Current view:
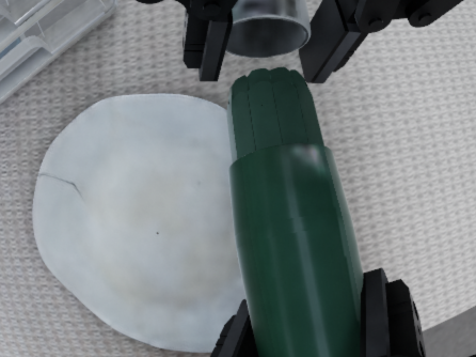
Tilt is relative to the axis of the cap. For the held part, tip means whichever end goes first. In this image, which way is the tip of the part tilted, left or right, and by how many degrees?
Left, 5 degrees
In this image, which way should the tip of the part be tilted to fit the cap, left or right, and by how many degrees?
Right, 5 degrees
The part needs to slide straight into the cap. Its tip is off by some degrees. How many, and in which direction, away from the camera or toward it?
13 degrees, away from the camera.
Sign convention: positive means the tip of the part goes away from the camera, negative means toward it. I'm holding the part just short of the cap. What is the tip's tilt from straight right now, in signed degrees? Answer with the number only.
13
